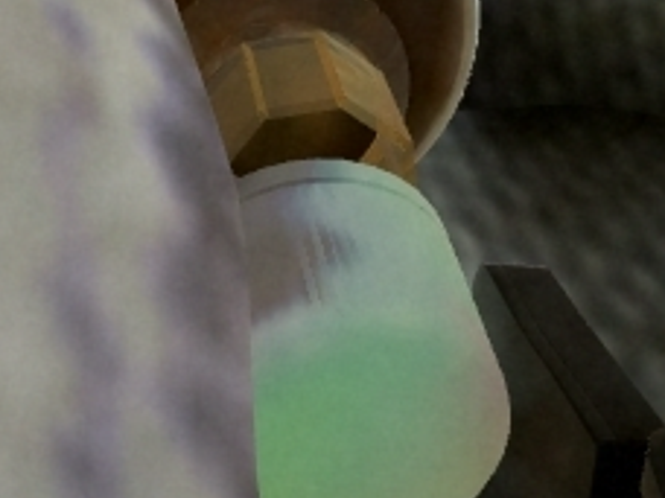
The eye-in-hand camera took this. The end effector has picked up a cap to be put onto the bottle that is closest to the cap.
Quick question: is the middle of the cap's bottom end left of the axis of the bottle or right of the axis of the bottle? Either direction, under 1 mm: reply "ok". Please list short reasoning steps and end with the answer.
Leading end at [303, 277], bottle at [313, 196]
Gap along the axis ≈ 23.2 mm
Pushed straight on, it lands at [279, 178]
Its miss has a component of 28.5 px left
Scale that way ≈ 8.66 px/mm
Offset = 28.5 / 8.66 = 3.3 mm
So: left
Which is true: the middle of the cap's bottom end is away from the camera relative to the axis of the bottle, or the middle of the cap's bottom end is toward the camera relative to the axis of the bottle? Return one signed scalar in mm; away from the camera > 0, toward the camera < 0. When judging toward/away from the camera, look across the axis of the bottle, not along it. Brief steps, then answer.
Leading end at [303, 277], bottle at [313, 196]
Gap along the axis ≈ 23.2 mm
Pushed straight on, it lands at [279, 178]
Its miss has a component of 25.3 px toward the camera
Scale that way ≈ 7.75 px/mm
Offset = 25.3 / 7.75 = 3.3 mm
So: -3.3
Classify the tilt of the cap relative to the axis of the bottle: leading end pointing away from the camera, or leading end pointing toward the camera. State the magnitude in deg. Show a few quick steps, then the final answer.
Leading end at [303, 277]
20 mm back along its center line: [331, 419]
If it were straight, that would be at [328, 384]
The difference has a component of 37.5 px away from the camera
At about 9.27 px/mm, that's 37.5 / 9.27 = 4.0 mm
Its rear end leans asin(4.0 / 20) = 12° that way, so its leading end points toward the camera
So: toward, 12°
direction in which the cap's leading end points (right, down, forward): [-0.04, -0.53, 0.85]
